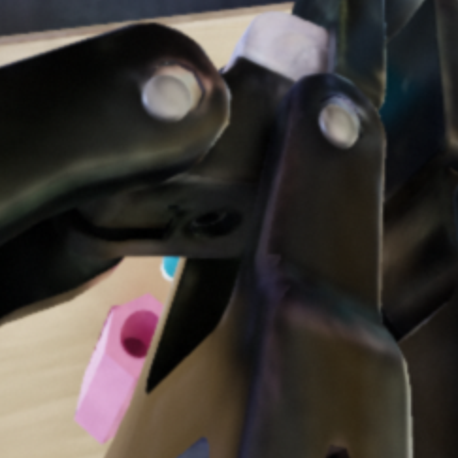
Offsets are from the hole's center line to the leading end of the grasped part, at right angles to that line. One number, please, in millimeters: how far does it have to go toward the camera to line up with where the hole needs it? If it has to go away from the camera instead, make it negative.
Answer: -1.6 mm
